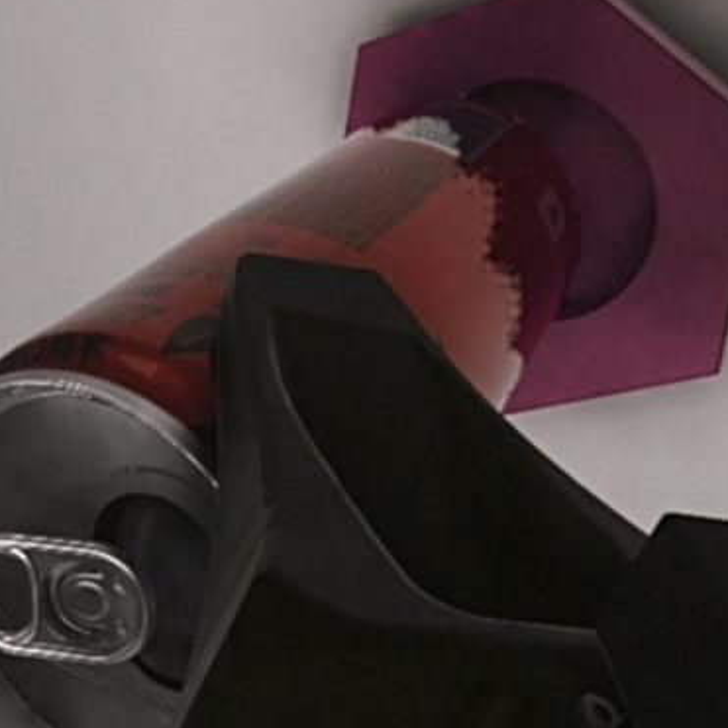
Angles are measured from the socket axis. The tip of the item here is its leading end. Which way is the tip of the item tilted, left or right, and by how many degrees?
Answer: Right, 2 degrees

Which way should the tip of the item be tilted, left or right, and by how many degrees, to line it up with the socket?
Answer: Left, 2 degrees

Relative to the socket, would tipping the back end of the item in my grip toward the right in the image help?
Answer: Yes

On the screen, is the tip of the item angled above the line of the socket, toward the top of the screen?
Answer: Yes

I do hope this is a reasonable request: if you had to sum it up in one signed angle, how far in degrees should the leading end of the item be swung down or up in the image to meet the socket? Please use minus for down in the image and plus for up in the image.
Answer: -4°

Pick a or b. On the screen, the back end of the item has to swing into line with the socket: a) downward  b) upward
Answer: b

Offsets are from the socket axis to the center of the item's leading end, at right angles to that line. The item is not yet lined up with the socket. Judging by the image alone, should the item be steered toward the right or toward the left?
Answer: Toward the right

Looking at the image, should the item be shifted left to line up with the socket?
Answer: No

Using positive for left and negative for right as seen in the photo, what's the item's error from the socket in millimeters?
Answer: +12 mm
